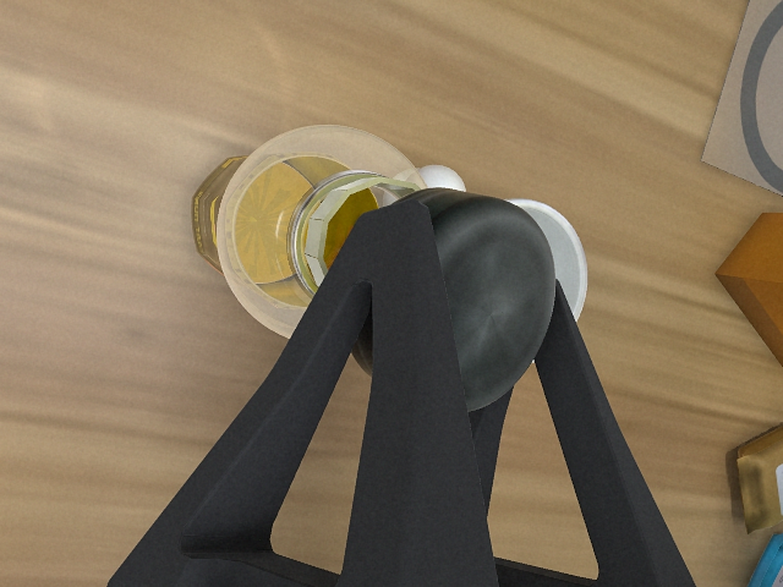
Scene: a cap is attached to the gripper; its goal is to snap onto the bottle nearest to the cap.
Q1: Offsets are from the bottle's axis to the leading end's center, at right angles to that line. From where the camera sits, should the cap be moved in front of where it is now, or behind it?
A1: behind
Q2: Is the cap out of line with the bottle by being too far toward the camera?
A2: Yes
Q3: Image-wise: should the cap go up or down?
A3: Up
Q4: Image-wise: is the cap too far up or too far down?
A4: Too far down
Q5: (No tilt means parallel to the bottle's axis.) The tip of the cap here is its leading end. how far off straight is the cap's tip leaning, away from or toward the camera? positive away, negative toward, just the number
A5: -18°
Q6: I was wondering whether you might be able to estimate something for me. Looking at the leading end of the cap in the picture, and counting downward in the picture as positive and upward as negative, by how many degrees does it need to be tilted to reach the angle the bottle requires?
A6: +2°
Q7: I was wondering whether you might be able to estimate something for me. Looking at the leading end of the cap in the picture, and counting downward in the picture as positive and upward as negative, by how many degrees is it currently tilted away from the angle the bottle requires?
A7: -2°
